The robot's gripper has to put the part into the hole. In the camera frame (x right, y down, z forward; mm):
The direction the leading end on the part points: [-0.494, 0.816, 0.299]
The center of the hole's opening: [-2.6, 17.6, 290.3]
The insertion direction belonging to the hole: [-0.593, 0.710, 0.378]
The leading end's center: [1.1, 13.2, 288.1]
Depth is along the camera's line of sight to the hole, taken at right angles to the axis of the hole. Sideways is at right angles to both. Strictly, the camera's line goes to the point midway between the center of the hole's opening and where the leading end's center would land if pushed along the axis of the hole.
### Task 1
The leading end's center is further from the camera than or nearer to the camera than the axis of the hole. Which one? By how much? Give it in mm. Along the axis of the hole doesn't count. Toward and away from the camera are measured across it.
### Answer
0.2 mm further
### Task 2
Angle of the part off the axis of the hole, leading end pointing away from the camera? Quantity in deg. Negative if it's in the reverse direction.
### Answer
-4
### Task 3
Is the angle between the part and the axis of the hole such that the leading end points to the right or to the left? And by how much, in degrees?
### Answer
8° right
